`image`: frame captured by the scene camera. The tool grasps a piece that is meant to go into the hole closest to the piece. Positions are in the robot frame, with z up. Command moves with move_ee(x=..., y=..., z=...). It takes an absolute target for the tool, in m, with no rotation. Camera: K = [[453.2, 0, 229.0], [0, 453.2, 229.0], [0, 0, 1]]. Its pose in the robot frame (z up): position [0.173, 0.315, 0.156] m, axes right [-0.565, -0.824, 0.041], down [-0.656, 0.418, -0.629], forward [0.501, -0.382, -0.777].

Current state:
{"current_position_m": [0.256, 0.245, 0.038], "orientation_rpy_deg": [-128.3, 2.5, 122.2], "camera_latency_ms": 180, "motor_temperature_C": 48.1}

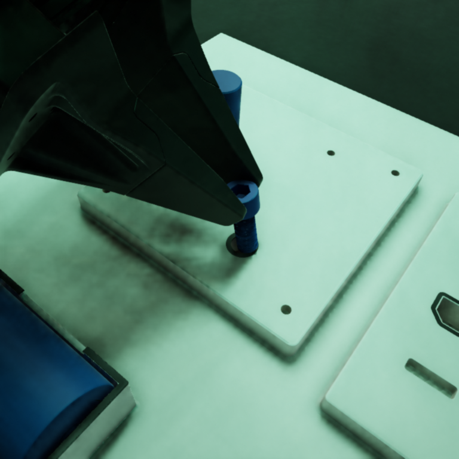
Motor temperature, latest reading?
48.1 C
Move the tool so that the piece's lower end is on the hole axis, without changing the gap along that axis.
move_ee(x=0.258, y=0.246, z=0.038)
